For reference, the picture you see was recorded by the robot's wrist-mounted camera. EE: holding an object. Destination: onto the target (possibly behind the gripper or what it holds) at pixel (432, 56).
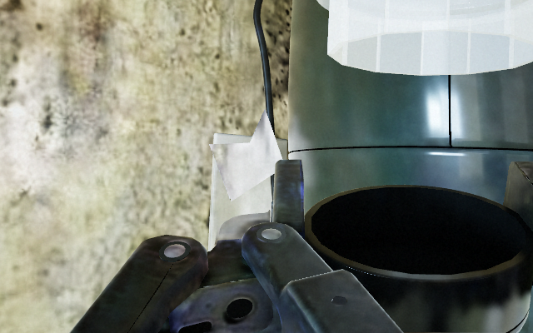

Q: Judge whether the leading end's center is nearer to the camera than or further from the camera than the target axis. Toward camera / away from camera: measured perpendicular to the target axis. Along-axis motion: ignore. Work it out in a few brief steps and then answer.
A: Leading end at [414, 224], target at [432, 56]
Gap along the axis ≈ 39.8 mm
Pushed straight on, it lands at [421, 61]
Its miss has a component of 5.4 px further from the camera
Scale that way ≈ 0.88 px/mm
Offset = 5.4 / 0.88 = 6.1 mm
So: Further

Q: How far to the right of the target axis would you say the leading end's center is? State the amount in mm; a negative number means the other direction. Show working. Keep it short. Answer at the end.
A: Leading end at [414, 224], target at [432, 56]
Gap along the axis ≈ 39.8 mm
Pushed straight on, it lands at [421, 61]
Its miss has a component of 10.9 px to the left
Scale that way ≈ 4.3 px/mm
Offset = 10.9 / 4.3 = 2.5 mm
So: -2.5

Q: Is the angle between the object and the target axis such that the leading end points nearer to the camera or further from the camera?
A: Nearer
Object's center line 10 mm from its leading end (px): [412, 260]
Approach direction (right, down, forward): [0.05, -1.00, 0.03]
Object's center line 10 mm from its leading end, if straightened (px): [412, 265]
